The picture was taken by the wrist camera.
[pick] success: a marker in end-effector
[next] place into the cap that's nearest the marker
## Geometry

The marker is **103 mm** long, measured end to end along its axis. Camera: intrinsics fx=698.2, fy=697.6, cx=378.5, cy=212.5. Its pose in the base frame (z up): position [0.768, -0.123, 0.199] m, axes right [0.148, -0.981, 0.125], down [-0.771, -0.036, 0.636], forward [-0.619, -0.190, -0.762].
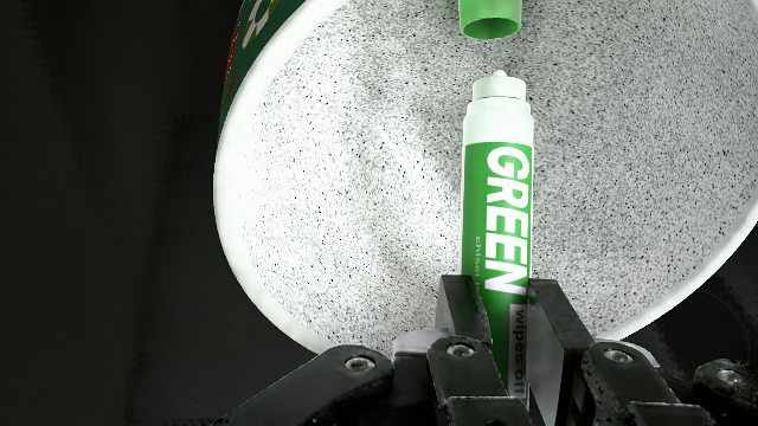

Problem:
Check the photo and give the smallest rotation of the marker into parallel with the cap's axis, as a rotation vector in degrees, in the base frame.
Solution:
[2, 1, 2]
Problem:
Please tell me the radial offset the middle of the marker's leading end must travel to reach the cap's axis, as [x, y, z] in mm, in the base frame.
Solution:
[-0.6, 1.7, -0.6]
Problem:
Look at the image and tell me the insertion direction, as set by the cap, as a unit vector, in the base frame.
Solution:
[0.69, 0.02, -0.73]
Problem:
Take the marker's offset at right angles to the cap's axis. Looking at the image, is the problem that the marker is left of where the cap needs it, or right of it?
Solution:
It's right of it.
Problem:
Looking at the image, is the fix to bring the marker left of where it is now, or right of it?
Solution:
The fix is to bring it left.
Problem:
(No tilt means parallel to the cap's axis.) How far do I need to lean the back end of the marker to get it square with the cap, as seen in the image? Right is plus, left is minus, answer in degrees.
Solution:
3°
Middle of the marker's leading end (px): (499, 70)
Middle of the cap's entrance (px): (490, 28)
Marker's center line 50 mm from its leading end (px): (494, 262)
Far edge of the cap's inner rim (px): (491, 38)
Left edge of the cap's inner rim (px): (463, 30)
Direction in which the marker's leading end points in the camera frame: [0.05, -0.99, 0.12]
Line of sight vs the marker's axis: 71°
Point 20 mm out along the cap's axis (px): (492, 102)
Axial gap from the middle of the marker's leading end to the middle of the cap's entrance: 11.6 mm
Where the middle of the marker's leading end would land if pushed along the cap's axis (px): (498, 27)
